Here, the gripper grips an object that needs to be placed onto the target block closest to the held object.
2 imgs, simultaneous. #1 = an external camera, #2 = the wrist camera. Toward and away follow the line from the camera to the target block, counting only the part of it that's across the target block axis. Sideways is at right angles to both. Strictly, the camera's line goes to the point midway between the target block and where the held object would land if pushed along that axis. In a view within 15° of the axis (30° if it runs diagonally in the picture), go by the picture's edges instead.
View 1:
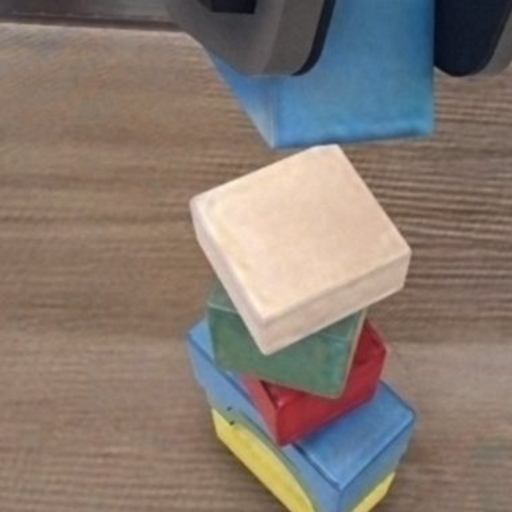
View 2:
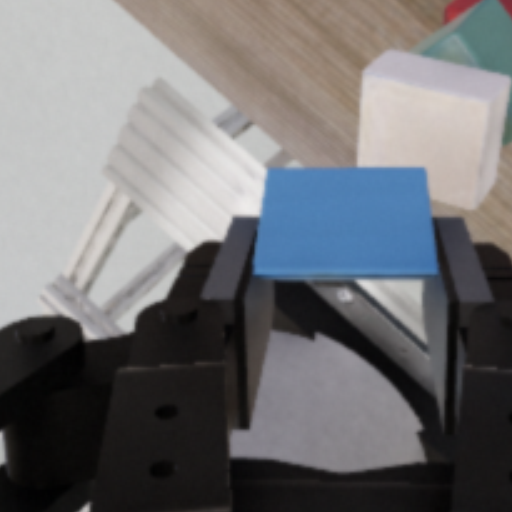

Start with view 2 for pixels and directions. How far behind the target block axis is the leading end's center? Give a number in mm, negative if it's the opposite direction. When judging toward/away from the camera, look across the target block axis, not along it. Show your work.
View 2: leading end at [347, 222], target block at [418, 142]
View 1: leading end at [303, 67], target block at [300, 222]
Let g be the gap along the axis, d the offset away from view 2's camera, and s the offset to the right in view 2
s ≈ 0.0 mm
In view 2 it looks 20.7 mm out along the axis: 0.58 g + 0.82 d = 20.7
In view 1 it looks 20.9 mm out along the axis: 0.57 g - 0.82 d = 20.9
Solving: g = 36.2 mm, d = -0.3 mm
Answer: -0.3
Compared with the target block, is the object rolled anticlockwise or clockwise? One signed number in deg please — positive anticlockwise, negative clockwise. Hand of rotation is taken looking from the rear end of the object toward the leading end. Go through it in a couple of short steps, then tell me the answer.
Across its leading end, its midline runs from [272, 222] to [424, 222]
Matched to the target block, that would run from [272, 220] to [424, 224]
So it's rolled about 2° anticlockwise
Answer: 2
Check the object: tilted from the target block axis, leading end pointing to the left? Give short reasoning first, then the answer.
Leading end at [347, 222]
20 mm back along its center line: [346, 296]
If it were straight, that would be at [297, 280]
The difference has a component of 47.6 px to the right
At about 5.75 px/mm, that's 47.6 / 5.75 = 8.3 mm
Its rear end leans asin(8.3 / 20) = 25° that way, so its leading end points to the left
Answer: Yes
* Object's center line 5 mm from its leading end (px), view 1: [320, 37]
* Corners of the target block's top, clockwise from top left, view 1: [185, 196], [334, 135], [416, 248], [261, 322]
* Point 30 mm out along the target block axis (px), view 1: [303, 101]
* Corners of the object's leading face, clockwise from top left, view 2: [267, 163], [426, 162], [421, 276], [276, 276]
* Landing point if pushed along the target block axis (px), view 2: [418, 141]
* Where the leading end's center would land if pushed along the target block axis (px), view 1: [300, 221]
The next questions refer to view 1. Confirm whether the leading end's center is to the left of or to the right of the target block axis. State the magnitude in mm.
0.0 mm
